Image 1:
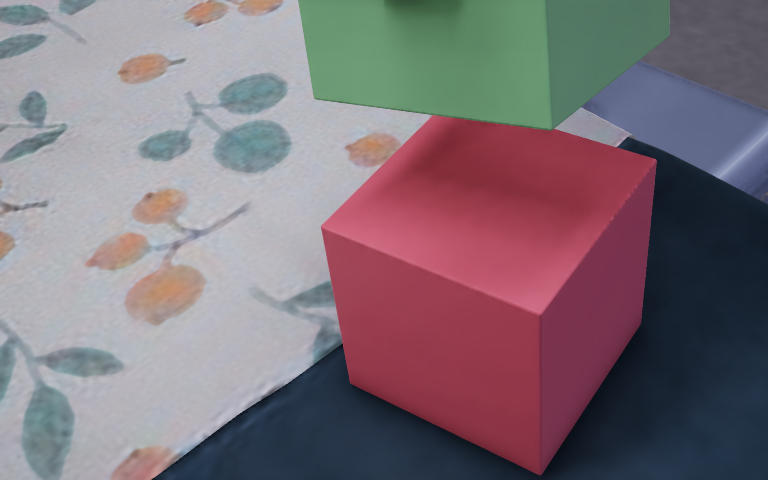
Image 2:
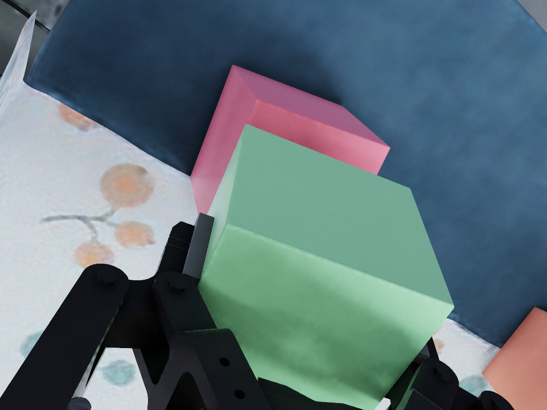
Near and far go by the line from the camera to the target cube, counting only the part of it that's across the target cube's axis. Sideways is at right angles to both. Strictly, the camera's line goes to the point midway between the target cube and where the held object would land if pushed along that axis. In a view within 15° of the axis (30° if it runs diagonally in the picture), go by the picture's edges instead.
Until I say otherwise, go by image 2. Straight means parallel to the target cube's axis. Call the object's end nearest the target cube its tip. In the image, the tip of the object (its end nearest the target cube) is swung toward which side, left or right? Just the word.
right
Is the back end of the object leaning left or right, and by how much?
Left, 15°
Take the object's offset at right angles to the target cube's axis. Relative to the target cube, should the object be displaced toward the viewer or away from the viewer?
Away from the viewer
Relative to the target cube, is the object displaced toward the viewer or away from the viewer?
Toward the viewer
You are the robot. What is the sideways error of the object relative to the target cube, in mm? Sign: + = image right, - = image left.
-8.9 mm
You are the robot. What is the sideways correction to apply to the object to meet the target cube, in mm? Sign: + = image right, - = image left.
+8.9 mm
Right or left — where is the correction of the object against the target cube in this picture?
Right
